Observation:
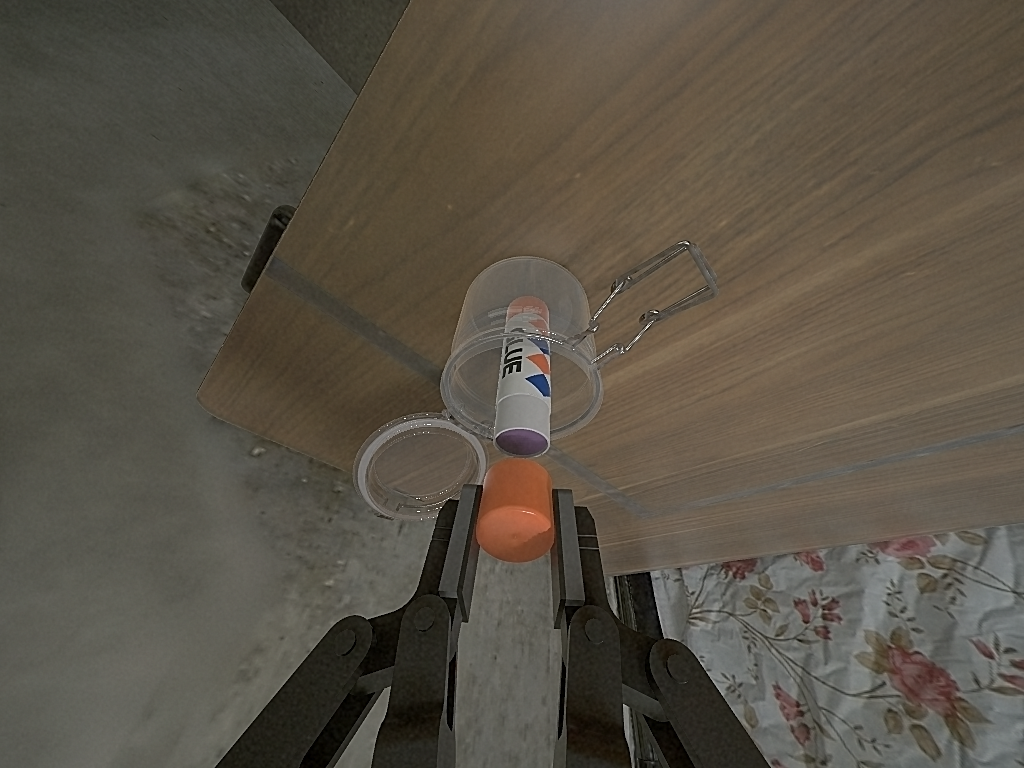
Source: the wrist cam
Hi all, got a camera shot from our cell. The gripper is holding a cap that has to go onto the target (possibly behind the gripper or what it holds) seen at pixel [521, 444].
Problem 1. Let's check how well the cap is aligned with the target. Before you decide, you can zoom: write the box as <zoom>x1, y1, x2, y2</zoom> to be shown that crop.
<zoom>430, 380, 640, 590</zoom>
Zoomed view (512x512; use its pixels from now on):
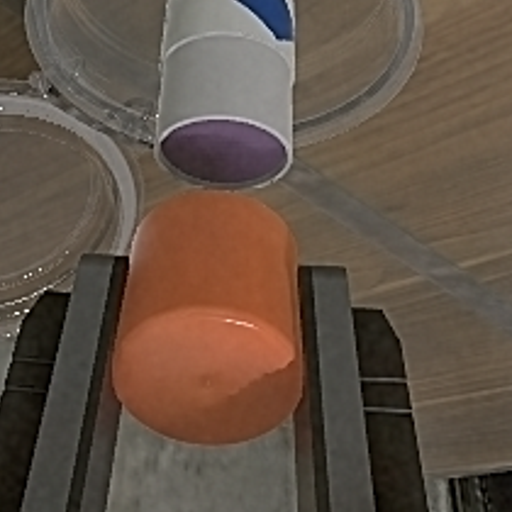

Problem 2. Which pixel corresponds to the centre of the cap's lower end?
[214, 256]

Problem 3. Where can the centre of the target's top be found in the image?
[222, 156]

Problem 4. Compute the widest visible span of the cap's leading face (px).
166 px

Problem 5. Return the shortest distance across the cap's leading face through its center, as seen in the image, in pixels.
127 px

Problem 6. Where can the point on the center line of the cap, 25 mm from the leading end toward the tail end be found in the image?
[206, 386]

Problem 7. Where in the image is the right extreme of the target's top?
[293, 160]

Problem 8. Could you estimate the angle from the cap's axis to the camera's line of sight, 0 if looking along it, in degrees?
42.7 deg

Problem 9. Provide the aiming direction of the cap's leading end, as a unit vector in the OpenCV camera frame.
[0.06, -0.43, 0.90]

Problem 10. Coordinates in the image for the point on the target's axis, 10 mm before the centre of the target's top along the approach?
[220, 207]

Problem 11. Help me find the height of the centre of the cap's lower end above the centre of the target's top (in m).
0.0189 m

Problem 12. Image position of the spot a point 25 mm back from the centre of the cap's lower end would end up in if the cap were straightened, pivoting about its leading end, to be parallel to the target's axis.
[205, 421]

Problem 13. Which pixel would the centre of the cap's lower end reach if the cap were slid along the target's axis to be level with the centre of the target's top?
[219, 157]

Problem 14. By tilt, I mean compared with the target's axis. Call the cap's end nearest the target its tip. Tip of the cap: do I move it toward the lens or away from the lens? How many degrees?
Toward the lens, 22.0°

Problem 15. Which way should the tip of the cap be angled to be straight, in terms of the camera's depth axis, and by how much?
Toward the camera, 22.0°

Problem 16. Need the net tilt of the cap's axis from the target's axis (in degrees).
22.0 deg
